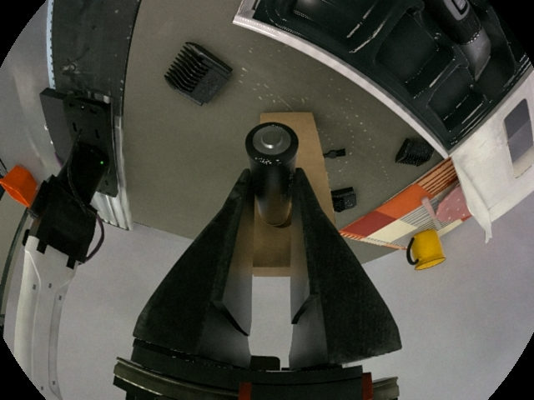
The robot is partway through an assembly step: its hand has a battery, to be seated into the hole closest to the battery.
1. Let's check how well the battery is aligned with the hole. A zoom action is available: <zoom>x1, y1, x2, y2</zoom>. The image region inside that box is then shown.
<zoom>200, 110, 350, 260</zoom>
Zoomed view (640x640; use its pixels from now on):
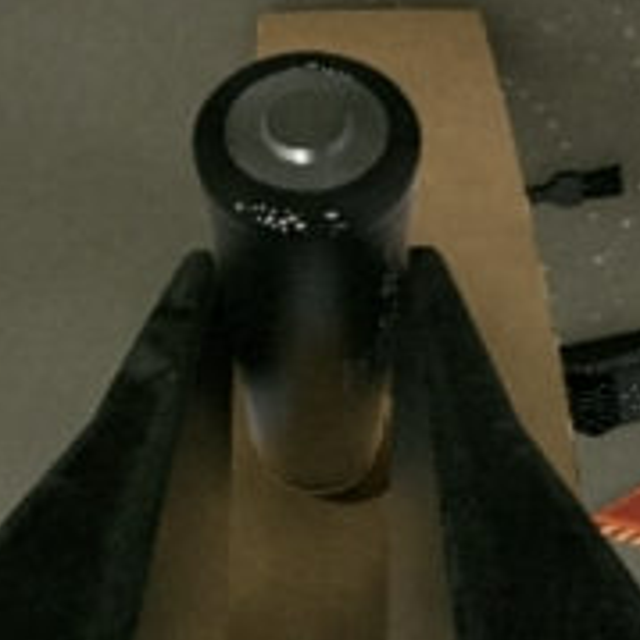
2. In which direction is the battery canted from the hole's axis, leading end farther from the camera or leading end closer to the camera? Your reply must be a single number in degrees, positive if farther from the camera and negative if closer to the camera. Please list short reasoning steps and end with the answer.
Leading end at (317, 434)
50 mm back along its center line: (310, 245)
If it were straight, that would be at (294, 175)
The difference has a component of 65.0 px closer to the camera
At about 7.2 px/mm, that's 65.0 / 7.2 = 9.0 mm
Its back end leans asin(9.0 / 50) = 10° that way, so its leading end points farther from the camera
Answer: +10
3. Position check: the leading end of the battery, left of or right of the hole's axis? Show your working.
Leading end at (317, 434), hole at (347, 442)
Gap along the axis ≈ 2.3 mm
Pushed straight in, it lands at (317, 442)
Its miss has a component of 29.3 px left
Scale that way ≈ 6.84 px/mm
Offset = 29.3 / 6.84 = 4.3 mm
Answer: Left
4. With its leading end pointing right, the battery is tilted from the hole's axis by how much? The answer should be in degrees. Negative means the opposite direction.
-1
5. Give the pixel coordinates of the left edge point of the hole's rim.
(278, 446)
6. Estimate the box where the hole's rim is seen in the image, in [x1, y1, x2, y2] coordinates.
[279, 385, 414, 503]
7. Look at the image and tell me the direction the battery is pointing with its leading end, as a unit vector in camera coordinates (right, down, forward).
[0.04, 0.40, 0.91]
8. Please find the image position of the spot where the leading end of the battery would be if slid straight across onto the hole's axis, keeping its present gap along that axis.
(346, 434)
